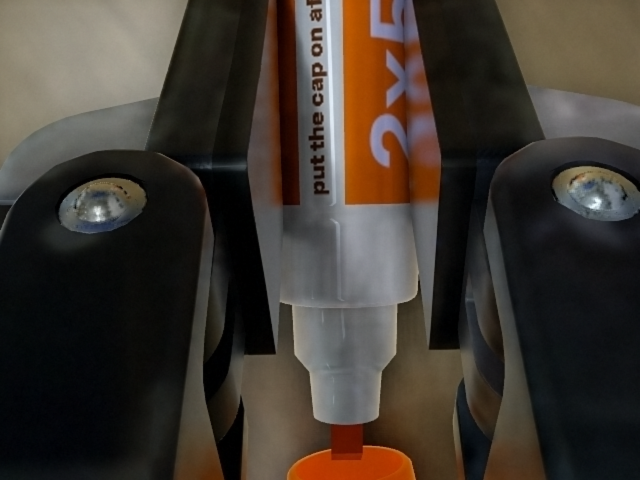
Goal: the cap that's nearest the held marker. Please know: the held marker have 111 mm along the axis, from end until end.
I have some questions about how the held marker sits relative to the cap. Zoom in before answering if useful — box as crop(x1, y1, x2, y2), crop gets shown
crop(180, 180, 480, 480)
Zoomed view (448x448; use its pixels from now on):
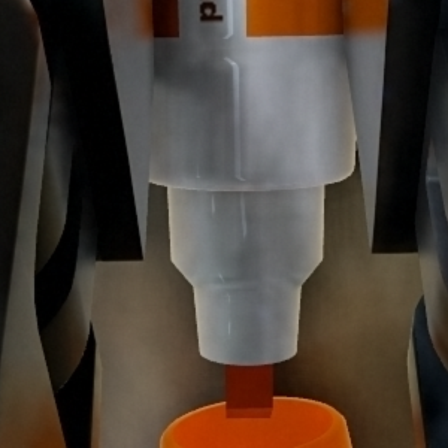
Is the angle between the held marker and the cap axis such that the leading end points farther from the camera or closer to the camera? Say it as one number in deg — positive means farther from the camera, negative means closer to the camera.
1
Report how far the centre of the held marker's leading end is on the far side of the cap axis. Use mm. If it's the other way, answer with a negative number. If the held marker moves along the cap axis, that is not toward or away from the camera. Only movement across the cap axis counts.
-5.2
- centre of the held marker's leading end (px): [248, 425]
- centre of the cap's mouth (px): [252, 425]
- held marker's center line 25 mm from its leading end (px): [244, 95]
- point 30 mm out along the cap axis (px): [214, 53]
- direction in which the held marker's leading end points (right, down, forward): [0.02, 1.00, 0.06]
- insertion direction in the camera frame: [0.10, 0.99, 0.04]
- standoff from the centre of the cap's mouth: 1.9 mm
